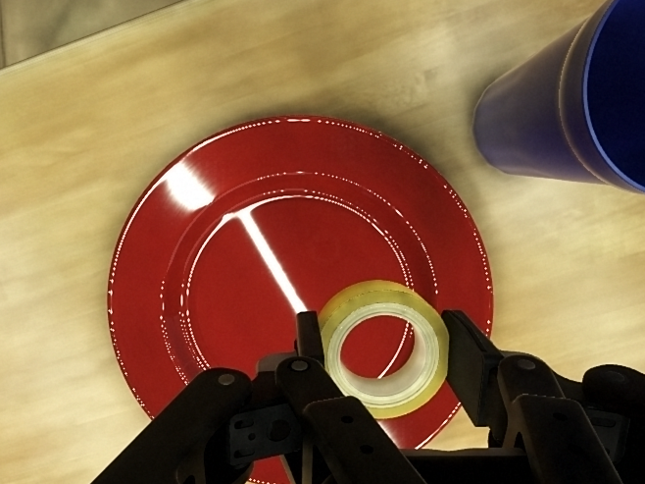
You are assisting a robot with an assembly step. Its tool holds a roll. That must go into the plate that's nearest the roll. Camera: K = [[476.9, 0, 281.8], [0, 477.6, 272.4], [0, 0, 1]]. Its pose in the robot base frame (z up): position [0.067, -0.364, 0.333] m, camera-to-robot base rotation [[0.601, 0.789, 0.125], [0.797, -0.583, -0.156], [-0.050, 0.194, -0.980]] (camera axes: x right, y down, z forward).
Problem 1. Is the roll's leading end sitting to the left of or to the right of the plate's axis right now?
Right

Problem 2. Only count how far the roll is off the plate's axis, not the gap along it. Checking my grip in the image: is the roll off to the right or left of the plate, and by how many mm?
Right, 30.8 mm

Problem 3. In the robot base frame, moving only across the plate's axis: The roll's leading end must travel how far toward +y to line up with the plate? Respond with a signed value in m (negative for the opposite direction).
-0.0451

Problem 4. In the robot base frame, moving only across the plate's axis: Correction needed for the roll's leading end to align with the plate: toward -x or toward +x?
+x

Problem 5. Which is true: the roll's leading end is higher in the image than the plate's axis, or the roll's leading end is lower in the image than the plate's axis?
Higher

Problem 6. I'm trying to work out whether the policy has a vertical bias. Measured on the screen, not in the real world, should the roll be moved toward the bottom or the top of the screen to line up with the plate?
Bottom

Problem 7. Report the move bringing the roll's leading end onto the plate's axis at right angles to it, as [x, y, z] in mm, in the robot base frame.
[8.6, -45.1, 0.0]

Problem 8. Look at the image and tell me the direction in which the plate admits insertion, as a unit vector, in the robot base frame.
[0.00, 0.00, -1.00]

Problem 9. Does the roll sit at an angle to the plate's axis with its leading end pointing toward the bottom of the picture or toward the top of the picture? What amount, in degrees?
Up, 1 deg

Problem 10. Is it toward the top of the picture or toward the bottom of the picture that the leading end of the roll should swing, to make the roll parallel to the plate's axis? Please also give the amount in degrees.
Down, 1 deg

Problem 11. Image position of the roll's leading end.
[374, 341]

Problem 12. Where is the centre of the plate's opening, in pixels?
[296, 314]

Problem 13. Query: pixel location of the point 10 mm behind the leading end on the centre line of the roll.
[380, 351]

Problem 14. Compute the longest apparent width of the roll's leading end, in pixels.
127 px

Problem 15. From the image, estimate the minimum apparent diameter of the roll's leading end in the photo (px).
118 px

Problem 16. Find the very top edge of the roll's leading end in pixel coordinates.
[377, 279]

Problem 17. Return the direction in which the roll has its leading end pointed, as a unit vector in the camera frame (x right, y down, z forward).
[0.00, -0.21, 0.98]

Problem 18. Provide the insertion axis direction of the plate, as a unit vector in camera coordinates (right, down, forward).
[0.05, -0.19, 0.98]

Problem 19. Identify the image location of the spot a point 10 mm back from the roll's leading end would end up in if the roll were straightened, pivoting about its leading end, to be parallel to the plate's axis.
[378, 351]

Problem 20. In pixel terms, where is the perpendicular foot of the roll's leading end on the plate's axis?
[288, 426]

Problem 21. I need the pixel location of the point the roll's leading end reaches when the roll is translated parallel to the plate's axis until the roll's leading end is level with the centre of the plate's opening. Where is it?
[343, 265]
